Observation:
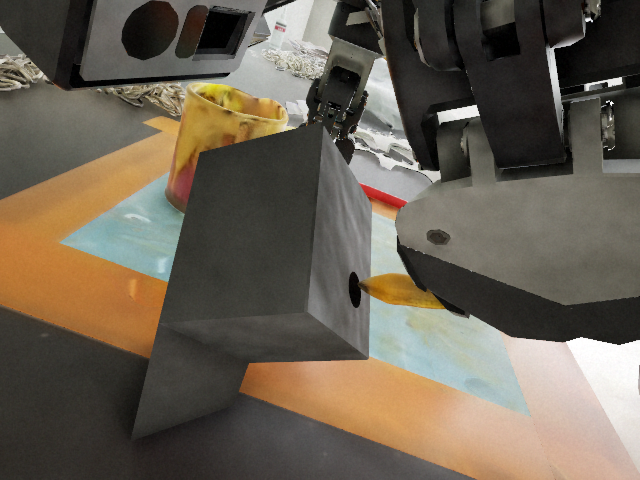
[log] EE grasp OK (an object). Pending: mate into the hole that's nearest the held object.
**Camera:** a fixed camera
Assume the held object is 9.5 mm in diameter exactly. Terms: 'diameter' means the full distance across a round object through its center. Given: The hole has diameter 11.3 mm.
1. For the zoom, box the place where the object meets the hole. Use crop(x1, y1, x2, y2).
crop(320, 220, 430, 330)
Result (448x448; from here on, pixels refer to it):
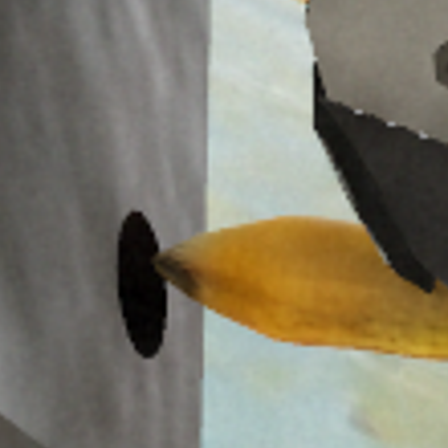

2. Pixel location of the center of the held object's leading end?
(151, 261)

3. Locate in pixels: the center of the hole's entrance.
(142, 284)

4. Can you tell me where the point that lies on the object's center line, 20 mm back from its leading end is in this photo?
(403, 294)

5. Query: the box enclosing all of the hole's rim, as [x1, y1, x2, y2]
[116, 210, 167, 358]

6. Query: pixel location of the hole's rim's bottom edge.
(150, 359)

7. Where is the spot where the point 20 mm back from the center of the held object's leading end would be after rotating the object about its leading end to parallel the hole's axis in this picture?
(411, 236)

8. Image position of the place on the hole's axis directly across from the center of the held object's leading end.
(152, 283)

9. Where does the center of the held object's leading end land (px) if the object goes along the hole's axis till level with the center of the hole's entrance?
(140, 262)

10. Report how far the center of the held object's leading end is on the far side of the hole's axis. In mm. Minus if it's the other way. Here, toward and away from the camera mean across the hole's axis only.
0.1

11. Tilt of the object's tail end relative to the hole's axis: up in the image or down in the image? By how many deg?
Down, 12 degrees

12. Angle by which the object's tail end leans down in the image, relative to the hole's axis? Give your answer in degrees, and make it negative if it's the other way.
12
